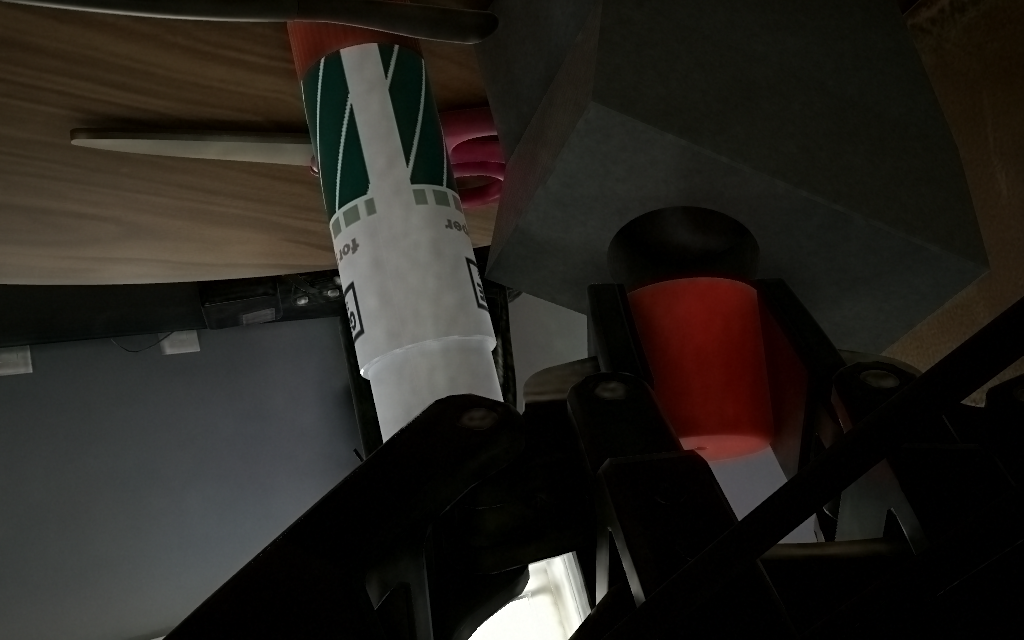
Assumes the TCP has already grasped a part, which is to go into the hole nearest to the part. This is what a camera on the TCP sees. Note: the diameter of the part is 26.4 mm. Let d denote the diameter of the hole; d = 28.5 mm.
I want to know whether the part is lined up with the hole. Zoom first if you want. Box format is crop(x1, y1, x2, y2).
crop(450, 90, 880, 520)
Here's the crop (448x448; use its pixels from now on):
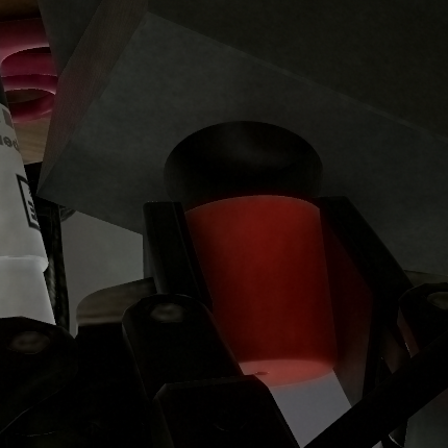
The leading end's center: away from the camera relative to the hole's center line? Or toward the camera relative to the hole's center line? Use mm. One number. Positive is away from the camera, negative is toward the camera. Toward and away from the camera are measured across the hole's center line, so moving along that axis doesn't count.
-0.1
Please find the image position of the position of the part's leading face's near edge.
(248, 195)
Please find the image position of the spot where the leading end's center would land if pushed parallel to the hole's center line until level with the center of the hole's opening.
(245, 178)
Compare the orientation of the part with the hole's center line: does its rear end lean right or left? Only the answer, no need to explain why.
right
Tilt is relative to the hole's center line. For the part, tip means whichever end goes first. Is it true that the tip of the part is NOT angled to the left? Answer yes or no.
no
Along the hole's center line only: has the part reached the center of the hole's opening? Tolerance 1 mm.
no
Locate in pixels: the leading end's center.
(244, 224)
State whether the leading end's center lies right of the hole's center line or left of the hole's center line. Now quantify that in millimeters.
right, 0.5 mm
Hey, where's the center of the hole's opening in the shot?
(242, 178)
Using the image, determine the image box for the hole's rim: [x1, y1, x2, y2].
[163, 121, 323, 229]
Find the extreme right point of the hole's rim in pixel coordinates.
(323, 178)
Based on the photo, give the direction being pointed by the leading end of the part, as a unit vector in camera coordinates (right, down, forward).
[-0.04, -0.94, 0.35]
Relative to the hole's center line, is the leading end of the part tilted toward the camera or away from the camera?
toward
